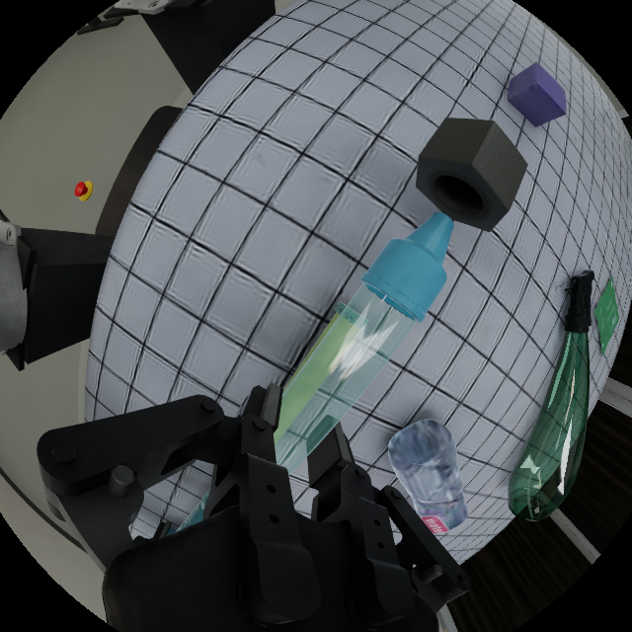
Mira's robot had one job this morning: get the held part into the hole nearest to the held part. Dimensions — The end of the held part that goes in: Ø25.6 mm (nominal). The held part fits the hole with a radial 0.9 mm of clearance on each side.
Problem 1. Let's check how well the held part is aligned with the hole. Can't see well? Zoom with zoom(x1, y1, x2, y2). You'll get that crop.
zoom(280, 160, 530, 410)
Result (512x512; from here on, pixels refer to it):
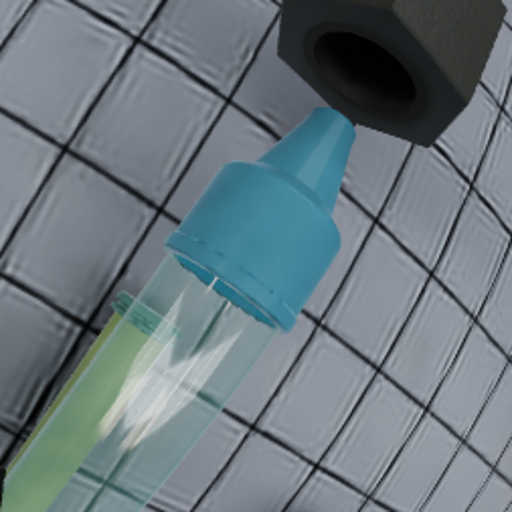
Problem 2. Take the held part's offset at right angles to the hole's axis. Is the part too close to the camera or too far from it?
Too far
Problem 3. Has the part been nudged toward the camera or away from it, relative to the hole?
Away from it
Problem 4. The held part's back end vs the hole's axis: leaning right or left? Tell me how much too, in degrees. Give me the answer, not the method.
left, 1 deg
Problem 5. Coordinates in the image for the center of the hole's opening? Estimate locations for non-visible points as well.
[363, 74]
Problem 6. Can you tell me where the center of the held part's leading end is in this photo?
[336, 121]
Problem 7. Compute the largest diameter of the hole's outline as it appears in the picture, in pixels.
117 px
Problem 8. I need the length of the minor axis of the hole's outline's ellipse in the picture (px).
60 px
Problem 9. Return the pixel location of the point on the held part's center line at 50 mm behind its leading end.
[218, 299]
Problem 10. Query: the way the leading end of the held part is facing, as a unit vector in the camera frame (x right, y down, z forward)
[0.57, -0.81, -0.12]
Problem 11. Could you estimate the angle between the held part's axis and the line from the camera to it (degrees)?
63 deg
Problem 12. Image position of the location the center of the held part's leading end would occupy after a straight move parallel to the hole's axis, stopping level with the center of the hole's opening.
[361, 77]
